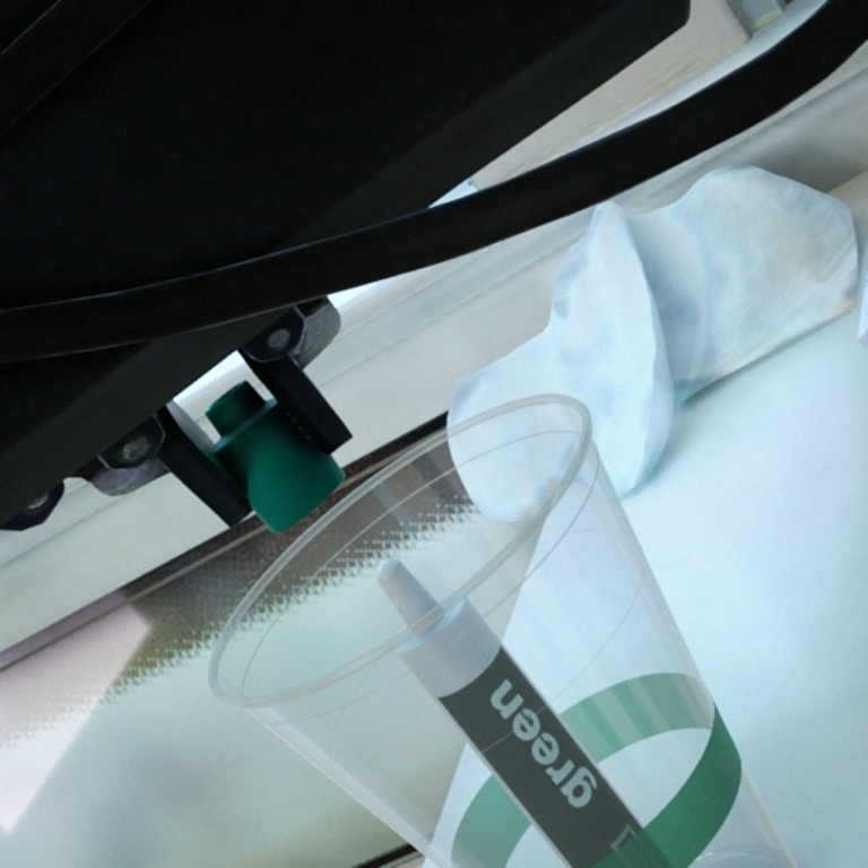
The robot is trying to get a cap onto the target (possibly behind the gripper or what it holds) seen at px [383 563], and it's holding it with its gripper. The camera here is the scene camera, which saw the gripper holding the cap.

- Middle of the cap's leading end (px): [310, 505]
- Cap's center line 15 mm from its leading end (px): [263, 445]
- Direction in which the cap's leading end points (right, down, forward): [0.60, 0.79, 0.15]
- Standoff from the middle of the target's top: 17 mm
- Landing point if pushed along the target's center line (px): [362, 571]
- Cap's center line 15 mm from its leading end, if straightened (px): [264, 446]
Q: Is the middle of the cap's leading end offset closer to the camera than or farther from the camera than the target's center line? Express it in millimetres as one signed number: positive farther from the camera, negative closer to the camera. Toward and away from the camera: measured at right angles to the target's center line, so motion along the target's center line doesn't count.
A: +4
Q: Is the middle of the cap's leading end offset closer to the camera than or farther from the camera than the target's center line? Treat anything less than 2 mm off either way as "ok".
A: Farther
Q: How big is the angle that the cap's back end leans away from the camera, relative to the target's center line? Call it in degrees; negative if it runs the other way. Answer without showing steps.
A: +7
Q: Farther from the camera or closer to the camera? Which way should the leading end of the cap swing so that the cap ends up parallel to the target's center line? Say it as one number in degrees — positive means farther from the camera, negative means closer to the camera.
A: +7
